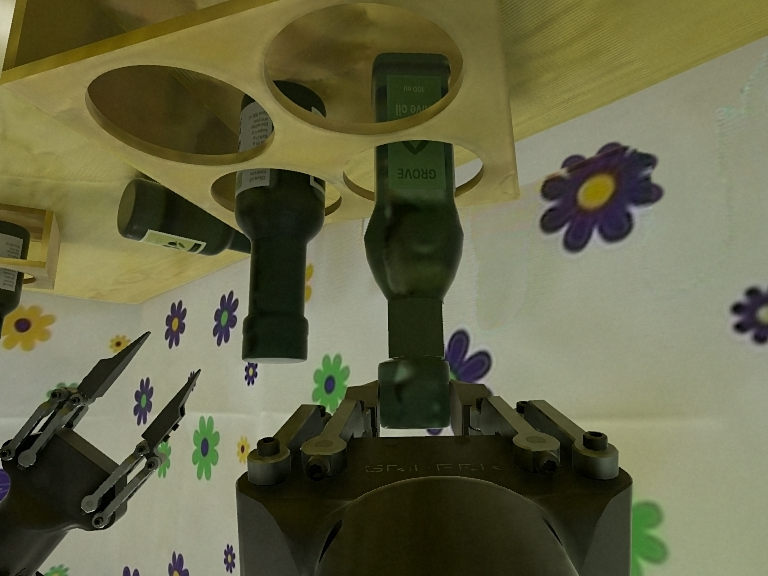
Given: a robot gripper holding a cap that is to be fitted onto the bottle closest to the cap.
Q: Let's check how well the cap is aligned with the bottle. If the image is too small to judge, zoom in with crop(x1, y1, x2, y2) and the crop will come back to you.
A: crop(370, 320, 500, 450)
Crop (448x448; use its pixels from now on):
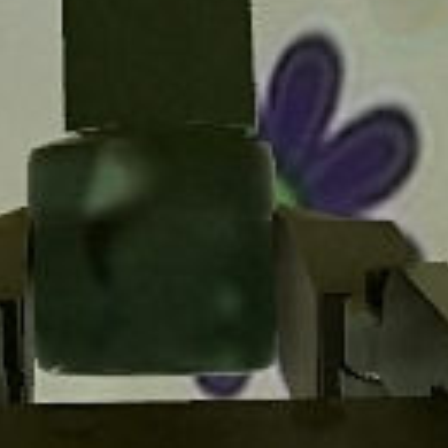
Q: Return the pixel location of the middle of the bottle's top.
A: (163, 133)
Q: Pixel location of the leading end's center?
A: (149, 141)
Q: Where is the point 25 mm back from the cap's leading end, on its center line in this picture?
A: (155, 341)
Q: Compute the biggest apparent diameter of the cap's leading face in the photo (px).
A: 241 px
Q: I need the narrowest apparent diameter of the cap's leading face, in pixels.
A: 20 px
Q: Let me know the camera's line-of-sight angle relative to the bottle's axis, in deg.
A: 84°
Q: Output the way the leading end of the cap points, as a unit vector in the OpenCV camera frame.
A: [-0.02, -0.97, 0.23]
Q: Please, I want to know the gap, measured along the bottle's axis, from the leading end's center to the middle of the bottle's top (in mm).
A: 1.2 mm
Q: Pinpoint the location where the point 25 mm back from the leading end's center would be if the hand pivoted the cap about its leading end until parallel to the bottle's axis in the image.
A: (155, 341)
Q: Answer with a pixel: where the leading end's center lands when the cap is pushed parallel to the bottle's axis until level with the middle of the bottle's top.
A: (149, 132)
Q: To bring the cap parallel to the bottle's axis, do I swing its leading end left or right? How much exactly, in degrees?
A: 0°
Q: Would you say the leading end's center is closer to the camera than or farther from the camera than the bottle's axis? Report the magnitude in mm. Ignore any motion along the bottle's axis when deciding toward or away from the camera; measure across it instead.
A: Can't tell exactly from this view: somewhere between 17.0 mm closer and 2.0 mm farther. A closer look or another angle would help.
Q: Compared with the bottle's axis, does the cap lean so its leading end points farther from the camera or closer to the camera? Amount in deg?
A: Closer, 1°
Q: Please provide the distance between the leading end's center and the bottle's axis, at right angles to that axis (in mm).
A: 2.7 mm
